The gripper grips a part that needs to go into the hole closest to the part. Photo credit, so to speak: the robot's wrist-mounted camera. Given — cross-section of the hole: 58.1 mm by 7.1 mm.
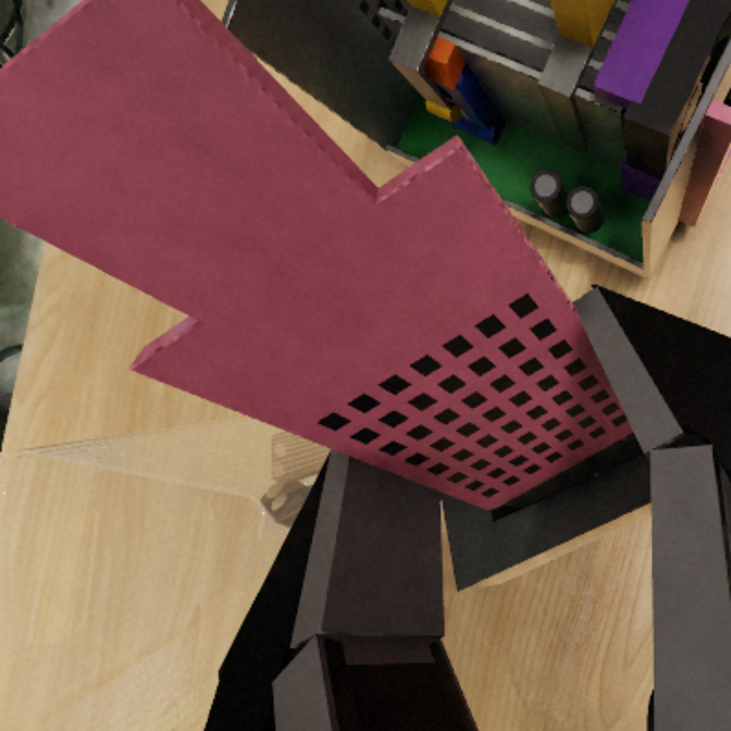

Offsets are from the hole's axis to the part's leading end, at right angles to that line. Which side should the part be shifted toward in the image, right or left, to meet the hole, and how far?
Left, 4.7 mm

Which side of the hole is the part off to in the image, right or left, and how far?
Right, 4.7 mm

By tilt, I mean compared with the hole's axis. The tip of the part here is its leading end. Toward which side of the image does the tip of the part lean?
Right

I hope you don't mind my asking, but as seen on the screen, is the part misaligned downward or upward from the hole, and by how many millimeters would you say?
Upward, 1.0 mm

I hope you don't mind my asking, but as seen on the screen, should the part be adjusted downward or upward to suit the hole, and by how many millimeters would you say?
Downward, 1.0 mm

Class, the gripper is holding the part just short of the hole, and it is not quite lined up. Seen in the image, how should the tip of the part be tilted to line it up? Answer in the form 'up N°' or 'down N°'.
up 8°

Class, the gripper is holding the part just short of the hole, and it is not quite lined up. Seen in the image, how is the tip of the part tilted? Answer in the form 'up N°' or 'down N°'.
down 8°
